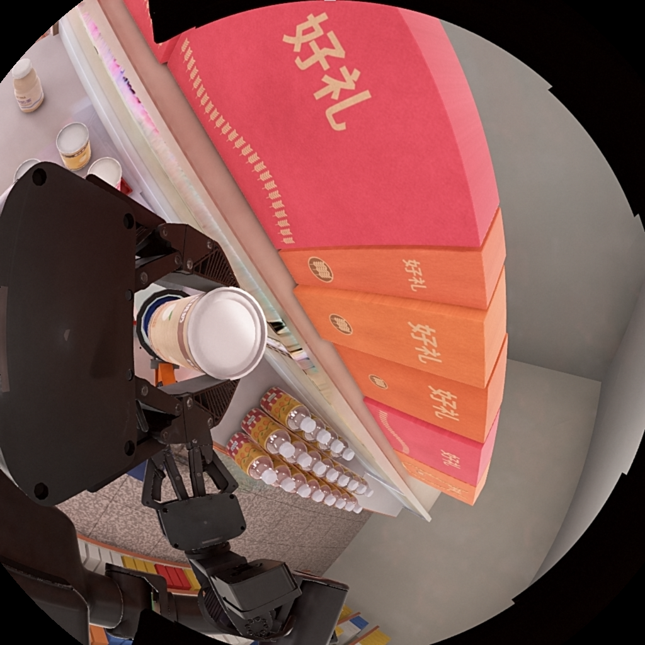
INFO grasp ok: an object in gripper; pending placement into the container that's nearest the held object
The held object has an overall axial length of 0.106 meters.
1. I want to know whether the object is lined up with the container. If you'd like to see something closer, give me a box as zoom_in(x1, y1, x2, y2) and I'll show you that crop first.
zoom_in(110, 250, 290, 430)
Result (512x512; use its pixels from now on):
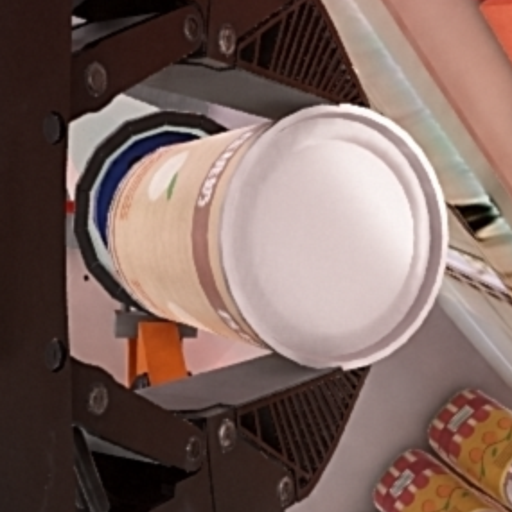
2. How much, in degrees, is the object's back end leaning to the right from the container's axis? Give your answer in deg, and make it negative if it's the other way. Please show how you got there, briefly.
Leading end at [190, 232]
50 mm back along its center line: [247, 234]
If it were straight, that would be at [226, 268]
The difference has a component of 25.5 px to the right
At about 3.29 px/mm, that's 25.5 / 3.29 = 7.8 mm
Its back end leans asin(7.8 / 50) = 9° that way, so its leading end points to the left
So: +9
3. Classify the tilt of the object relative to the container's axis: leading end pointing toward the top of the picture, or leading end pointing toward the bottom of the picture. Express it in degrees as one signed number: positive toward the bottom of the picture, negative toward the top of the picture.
+10
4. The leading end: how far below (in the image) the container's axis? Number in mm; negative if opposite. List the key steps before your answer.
Leading end at [190, 232], container at [173, 215]
Gap along the axis ≈ 29.7 mm
Pushed straight in, it lands at [174, 216]
Its miss has a component of 1.4 px toward the bottom of the picture
Scale that way ≈ 2.62 px/mm
Offset = 1.4 / 2.62 = 0.5 mm
So: +0.5
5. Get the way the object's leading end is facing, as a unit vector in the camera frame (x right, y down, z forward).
[-0.76, 0.02, 0.65]
